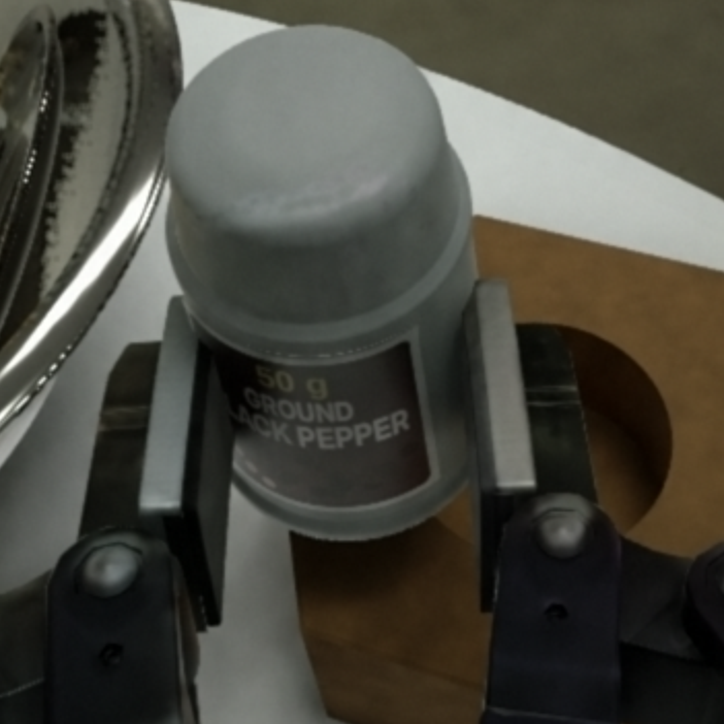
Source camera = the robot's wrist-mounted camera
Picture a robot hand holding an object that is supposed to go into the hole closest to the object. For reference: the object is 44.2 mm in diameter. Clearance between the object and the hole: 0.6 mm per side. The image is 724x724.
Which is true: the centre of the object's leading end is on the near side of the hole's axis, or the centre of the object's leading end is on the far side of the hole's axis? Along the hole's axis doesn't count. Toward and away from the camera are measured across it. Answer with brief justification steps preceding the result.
Lower end at (355, 401), hole at (537, 432)
Gap along the axis ≈ 23.6 mm
Pushed straight in, it lands at (369, 478)
Its miss has a component of 29.7 px to the near side
Scale that way ≈ 5.33 px/mm
Offset = 29.7 / 5.33 = 5.6 mm
So: Near side
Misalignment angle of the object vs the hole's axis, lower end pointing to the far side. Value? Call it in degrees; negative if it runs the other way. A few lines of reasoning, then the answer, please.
Lower end at (355, 401)
50 mm back along its center line: (321, 213)
If it were straight, that would be at (315, 186)
The difference has a component of 25.8 px to the near side
At about 6.08 px/mm, that's 25.8 / 6.08 = 4.2 mm
Its upper end leans asin(4.2 / 50) = 5° that way, so its lower end points to the far side
So: 5
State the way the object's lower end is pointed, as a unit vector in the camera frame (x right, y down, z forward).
[0.03, 0.63, 0.78]
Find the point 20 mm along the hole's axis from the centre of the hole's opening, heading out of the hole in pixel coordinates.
(537, 367)
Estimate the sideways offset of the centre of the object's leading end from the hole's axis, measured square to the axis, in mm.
29.3
